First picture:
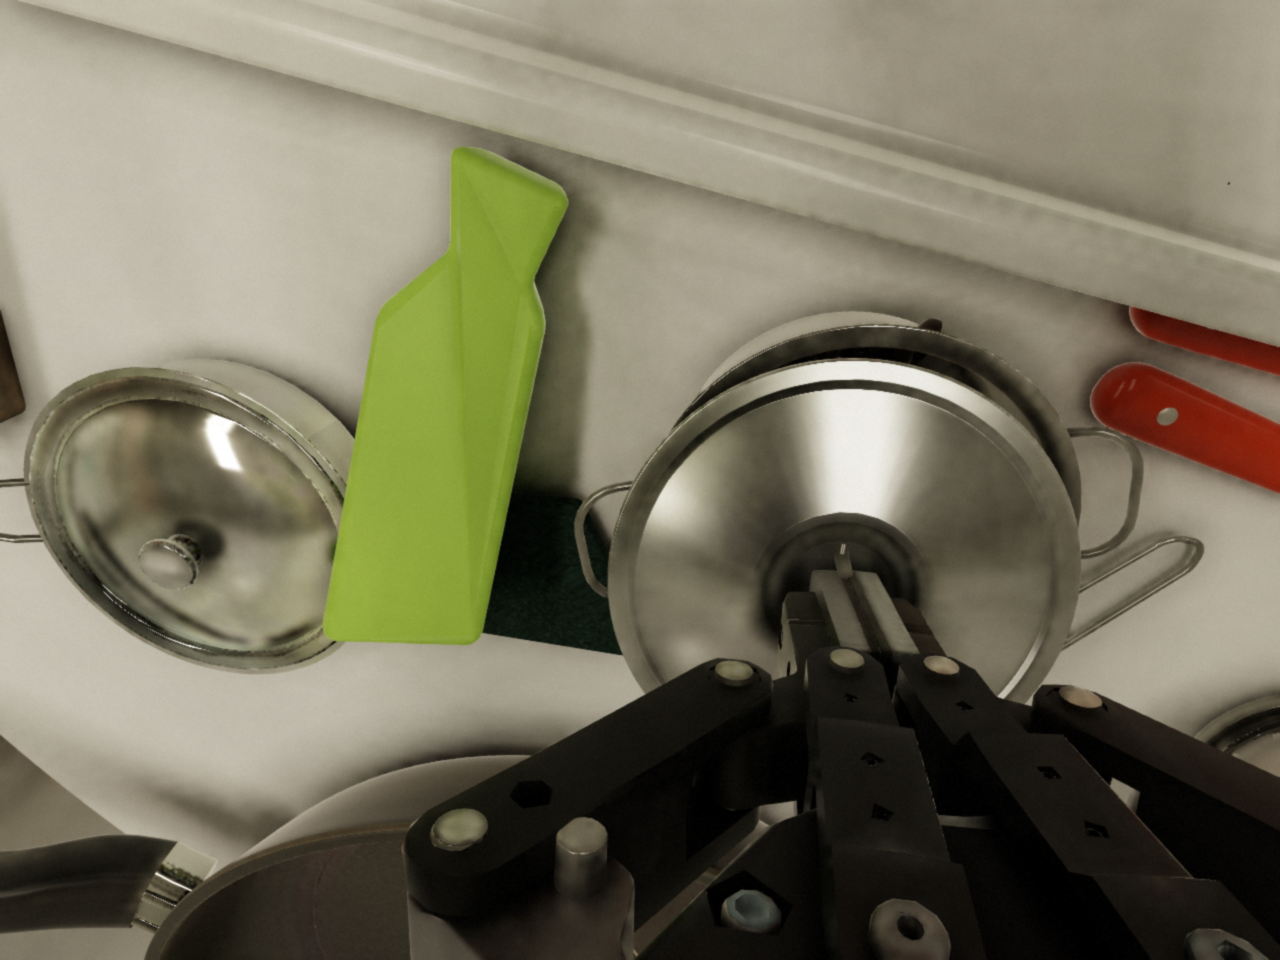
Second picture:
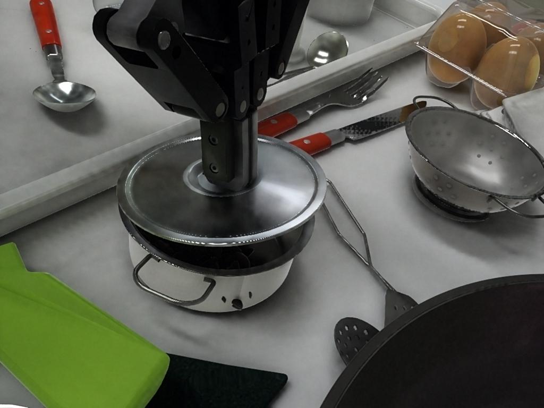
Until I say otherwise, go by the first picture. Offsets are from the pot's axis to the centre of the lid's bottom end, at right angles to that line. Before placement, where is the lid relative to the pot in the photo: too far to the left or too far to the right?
It's too far to the left.
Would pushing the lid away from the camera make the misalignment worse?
Yes
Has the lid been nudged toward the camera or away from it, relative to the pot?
Away from it
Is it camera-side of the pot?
No.
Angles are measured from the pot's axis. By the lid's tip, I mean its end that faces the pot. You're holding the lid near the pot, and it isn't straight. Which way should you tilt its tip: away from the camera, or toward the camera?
toward
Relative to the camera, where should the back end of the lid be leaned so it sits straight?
Away from the camera
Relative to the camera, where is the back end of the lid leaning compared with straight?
Toward the camera
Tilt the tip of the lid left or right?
Right
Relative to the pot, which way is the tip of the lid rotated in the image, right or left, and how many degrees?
Left, 4 degrees
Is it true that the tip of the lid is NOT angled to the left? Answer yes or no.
no
